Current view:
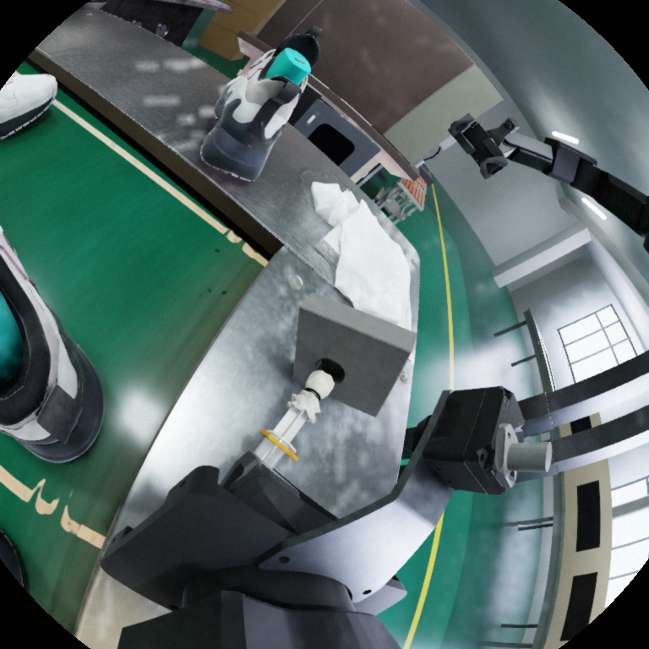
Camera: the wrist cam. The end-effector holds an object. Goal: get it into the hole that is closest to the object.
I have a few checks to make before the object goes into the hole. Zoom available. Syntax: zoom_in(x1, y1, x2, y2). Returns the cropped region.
zoom_in(250, 340, 390, 480)
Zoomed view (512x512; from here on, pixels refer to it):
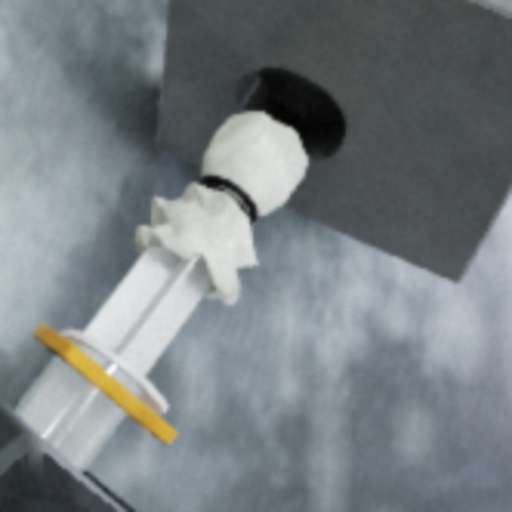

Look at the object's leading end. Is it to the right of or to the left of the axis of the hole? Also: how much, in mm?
left, 0.1 mm

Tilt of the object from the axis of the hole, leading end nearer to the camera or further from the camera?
nearer

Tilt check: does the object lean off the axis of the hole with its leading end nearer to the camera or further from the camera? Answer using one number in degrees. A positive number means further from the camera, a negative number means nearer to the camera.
-8

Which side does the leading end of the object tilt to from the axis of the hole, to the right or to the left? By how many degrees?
right, 4 degrees

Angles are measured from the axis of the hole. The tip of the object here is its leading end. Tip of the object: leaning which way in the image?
Right

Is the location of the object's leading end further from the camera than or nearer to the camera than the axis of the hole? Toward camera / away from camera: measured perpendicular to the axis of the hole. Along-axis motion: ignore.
further
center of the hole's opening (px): (290, 115)
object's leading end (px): (279, 131)
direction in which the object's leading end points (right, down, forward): [0.51, -0.61, 0.60]
